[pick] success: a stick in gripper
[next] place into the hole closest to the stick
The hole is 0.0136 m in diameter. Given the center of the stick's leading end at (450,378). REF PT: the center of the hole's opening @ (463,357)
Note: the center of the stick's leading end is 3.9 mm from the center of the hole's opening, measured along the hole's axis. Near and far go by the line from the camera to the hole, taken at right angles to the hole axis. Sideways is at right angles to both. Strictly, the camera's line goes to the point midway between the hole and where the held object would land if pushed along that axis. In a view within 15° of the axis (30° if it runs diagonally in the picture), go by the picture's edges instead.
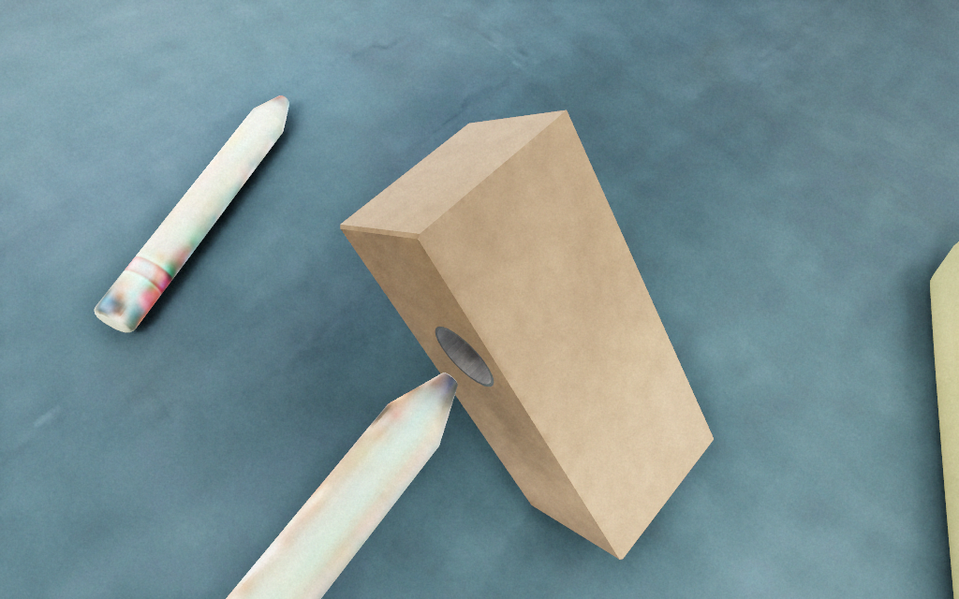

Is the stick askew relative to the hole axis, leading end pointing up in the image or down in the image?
up
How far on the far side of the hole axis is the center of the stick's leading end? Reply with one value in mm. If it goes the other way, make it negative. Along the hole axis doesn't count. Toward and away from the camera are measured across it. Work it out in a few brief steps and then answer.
Leading end at (450,378), hole at (463,357)
Gap along the axis ≈ 3.9 mm
Pushed straight in, it lands at (465,364)
Its miss has a component of 3.8 px away from the camera
Scale that way ≈ 1.57 px/mm
Offset = 3.8 / 1.57 = 2.4 mm
=> 2.4
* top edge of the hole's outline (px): (438,330)
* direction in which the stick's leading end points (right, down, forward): [0.60, -0.72, 0.35]
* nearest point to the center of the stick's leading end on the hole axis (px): (449,371)
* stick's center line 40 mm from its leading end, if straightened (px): (282,543)
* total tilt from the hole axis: 7 deg
